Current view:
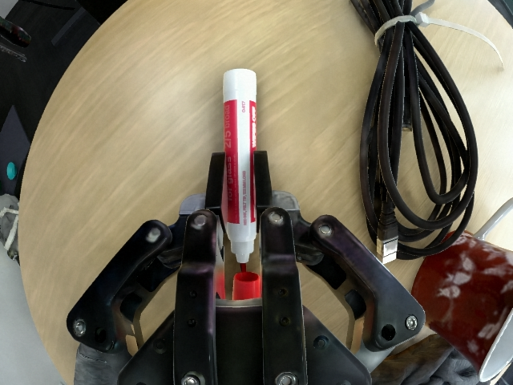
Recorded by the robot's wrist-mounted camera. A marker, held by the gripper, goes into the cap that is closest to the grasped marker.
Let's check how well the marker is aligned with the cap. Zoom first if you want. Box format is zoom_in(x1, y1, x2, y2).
zoom_in(210, 200, 310, 300)
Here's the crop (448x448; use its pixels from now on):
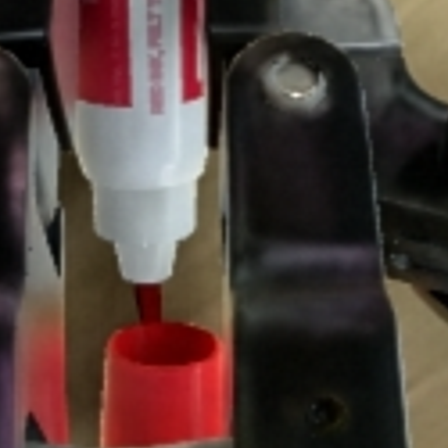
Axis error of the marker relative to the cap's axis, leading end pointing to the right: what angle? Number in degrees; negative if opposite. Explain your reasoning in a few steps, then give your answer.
Leading end at (149, 320)
30 mm back along its center line: (142, 100)
If it were straight, that would be at (146, 99)
The difference has a component of 4.1 px to the left
At about 8.08 px/mm, that's 4.1 / 8.08 = 0.5 mm
Its rear end leans asin(0.5 / 30) = 1° that way, so its leading end points to the right
So: 1
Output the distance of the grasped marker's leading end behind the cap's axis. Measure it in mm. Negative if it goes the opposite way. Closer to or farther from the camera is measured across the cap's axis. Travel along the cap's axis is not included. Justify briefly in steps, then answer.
Leading end at (149, 320), cap at (164, 344)
Gap along the axis ≈ 4.6 mm
Pushed straight in, it lands at (150, 351)
Its miss has a component of 6.7 px toward the viewer
Scale that way ≈ 3.25 px/mm
Offset = 6.7 / 3.25 = 2.1 mm
So: -2.1
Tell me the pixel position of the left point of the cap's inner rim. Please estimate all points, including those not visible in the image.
(112, 345)
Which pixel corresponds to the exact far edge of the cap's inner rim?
(164, 323)
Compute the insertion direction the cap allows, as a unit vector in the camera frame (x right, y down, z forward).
[0.00, 1.00, 0.10]
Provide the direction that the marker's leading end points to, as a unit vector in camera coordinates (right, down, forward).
[0.02, 0.99, 0.12]
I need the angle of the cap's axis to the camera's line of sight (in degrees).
64
